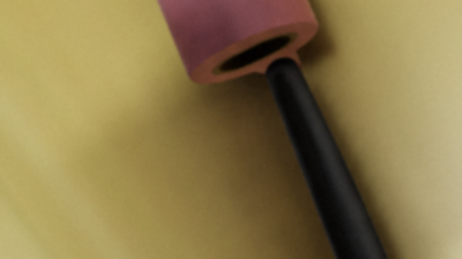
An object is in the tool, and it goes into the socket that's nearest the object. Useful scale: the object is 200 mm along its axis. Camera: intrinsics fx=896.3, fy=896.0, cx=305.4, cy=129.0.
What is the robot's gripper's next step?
Shift the object 2.4 mm left. Then slide it straight in.

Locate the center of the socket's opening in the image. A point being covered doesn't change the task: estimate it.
(254, 54)

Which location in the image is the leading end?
(277, 59)

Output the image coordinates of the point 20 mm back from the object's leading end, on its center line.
(335, 203)

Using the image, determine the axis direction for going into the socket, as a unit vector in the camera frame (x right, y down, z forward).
[-0.39, -0.91, 0.15]

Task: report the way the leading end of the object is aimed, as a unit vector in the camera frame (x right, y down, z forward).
[-0.37, -0.91, 0.16]

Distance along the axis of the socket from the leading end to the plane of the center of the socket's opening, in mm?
1.7 mm

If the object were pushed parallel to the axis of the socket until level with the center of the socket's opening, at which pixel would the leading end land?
(272, 47)
